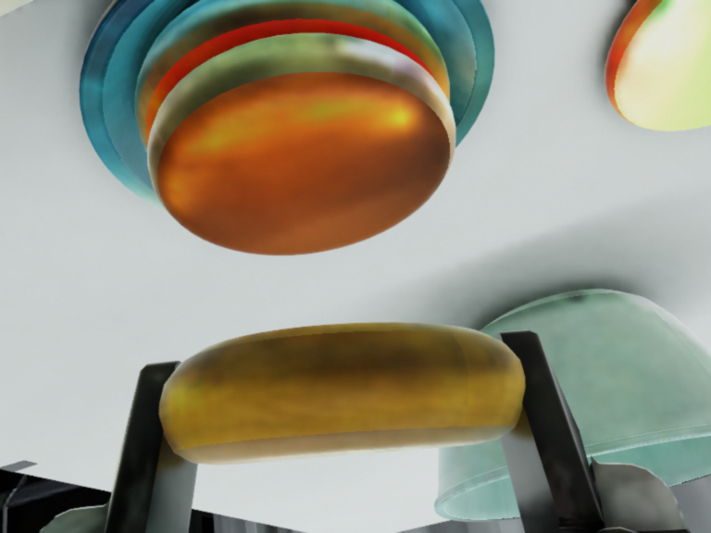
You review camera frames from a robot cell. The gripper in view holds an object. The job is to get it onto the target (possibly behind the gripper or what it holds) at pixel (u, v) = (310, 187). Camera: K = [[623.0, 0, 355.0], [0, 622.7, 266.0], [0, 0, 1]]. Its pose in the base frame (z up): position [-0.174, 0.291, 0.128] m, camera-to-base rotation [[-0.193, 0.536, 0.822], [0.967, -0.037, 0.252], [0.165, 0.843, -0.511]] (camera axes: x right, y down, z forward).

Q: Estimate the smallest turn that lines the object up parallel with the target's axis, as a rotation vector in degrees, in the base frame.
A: [-2, -14, 0]

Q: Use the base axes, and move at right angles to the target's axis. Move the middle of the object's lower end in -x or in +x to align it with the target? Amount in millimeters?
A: 1.8 mm +x

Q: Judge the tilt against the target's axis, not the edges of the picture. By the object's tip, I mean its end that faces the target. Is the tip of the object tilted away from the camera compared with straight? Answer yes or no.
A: no

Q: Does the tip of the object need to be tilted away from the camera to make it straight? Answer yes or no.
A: yes

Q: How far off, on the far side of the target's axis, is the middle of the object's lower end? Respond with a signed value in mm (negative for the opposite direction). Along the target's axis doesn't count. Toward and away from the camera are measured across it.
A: -1.6

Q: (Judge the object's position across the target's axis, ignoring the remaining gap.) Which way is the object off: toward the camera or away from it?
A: Toward the camera, 1.6 mm.

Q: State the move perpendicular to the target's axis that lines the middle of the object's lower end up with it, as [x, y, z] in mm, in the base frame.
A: [1.8, -0.4, 0.0]

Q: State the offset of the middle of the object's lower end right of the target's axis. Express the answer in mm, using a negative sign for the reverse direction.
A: 0.8

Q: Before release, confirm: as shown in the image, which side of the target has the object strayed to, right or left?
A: Right
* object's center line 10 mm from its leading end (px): (345, 402)
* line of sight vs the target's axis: 51°
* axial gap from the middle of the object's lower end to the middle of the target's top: 40.4 mm
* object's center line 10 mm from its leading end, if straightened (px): (350, 398)
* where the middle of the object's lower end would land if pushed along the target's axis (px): (313, 182)
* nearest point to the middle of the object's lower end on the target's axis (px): (337, 352)
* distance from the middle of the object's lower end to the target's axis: 1.8 mm
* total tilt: 14°
